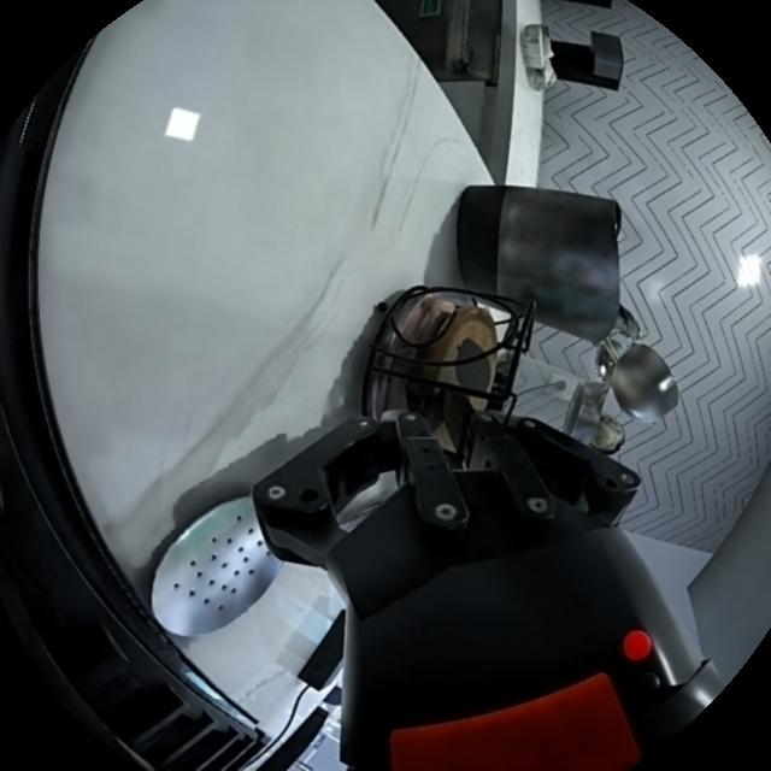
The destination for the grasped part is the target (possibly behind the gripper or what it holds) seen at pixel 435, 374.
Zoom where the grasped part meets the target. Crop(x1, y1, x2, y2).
crop(310, 250, 560, 500)
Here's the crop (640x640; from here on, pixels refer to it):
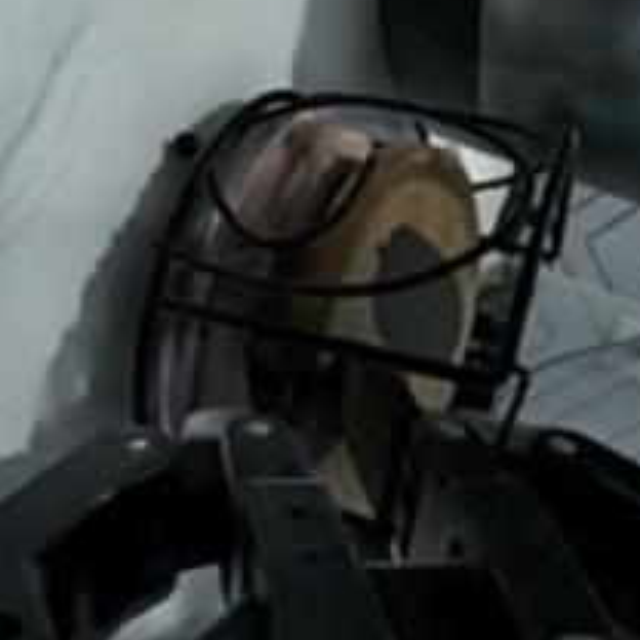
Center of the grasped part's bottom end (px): [377, 335]
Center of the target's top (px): [321, 317]
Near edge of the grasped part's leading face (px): [286, 308]
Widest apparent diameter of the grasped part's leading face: 388 px
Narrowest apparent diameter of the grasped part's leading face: 154 px
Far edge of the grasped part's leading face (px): [436, 353]
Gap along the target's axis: 15.8 mm
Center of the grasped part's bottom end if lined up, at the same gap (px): [377, 335]
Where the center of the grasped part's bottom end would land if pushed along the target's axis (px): [322, 318]
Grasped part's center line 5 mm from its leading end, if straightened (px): [395, 341]

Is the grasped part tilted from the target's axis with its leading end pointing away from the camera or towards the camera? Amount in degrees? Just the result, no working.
11° away

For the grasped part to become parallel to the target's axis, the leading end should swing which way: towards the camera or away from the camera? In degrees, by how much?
11° towards

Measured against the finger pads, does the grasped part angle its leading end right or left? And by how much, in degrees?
49° left

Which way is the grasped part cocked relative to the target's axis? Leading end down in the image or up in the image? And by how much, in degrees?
1° down

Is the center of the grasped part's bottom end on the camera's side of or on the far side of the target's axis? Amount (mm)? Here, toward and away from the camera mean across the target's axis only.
Hard to tell from this view: somewhere between 3.0 mm to the camera's side and 10.0 mm to the far side. I'd look again from closer, or from another side.
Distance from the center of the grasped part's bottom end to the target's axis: 0.6 mm
